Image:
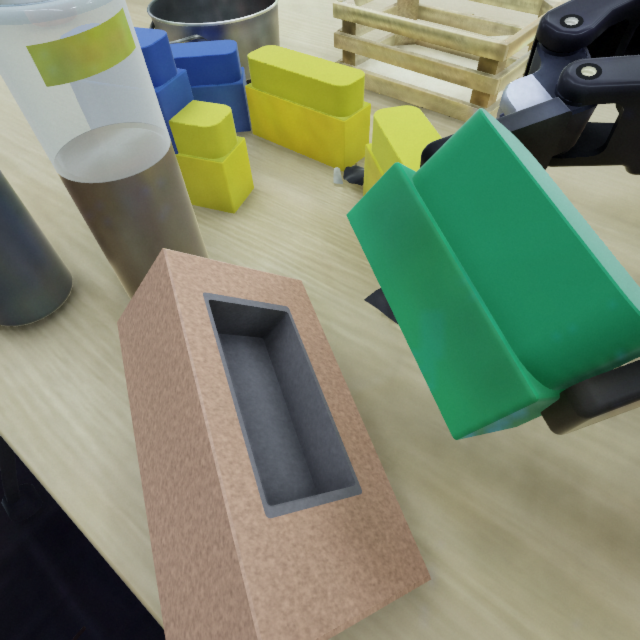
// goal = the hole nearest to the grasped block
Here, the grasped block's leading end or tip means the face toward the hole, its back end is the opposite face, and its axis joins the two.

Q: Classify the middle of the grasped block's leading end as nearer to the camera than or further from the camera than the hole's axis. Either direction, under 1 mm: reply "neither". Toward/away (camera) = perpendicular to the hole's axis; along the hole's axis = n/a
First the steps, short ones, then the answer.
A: Leading end at (429, 316), hole at (279, 389)
Gap along the axis ≈ 48.7 mm
Pushed straight in, it lands at (315, 407)
Its miss has a component of 16.0 px further from the camera
Scale that way ≈ 2.14 px/mm
Offset = 16.0 / 2.14 = 7.5 mm
Answer: Further
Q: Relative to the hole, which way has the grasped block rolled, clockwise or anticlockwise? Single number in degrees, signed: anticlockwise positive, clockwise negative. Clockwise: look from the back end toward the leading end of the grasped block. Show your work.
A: Across its leading end, its midline runs from (382, 226) to (489, 432)
Matched to the hole, that would run from (383, 226) to (488, 433)
So it's rolled about 1° anticlockwise
Answer: 1
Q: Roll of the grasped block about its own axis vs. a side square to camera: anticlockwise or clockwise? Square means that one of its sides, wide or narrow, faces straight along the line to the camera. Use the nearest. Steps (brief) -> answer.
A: Across its leading end, its midline runs from (382, 226) to (489, 432)
Square to the camera, that would run from (356, 222) to (507, 418)
So it's rolled about 23° clockwise
Answer: Clockwise
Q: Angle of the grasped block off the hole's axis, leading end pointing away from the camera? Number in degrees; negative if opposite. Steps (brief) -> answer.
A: If it were straight, the grasped block would be seen about 69° from end-on
It's seen about 66° from end-on
Its back end leans 69 - 66 = 3° nearer to the camera, so its leading end points further from the camera
Answer: 3
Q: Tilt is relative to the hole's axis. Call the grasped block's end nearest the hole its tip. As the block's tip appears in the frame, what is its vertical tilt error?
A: Tip tilted up
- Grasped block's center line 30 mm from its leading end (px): (533, 241)
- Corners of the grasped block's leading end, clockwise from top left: (345, 213), (413, 237), (518, 426), (454, 440)
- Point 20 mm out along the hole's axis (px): (319, 353)
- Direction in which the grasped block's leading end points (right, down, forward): [-0.60, 0.54, 0.58]
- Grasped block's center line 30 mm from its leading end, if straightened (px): (530, 236)
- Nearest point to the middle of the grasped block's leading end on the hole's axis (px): (390, 289)
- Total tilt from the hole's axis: 4°
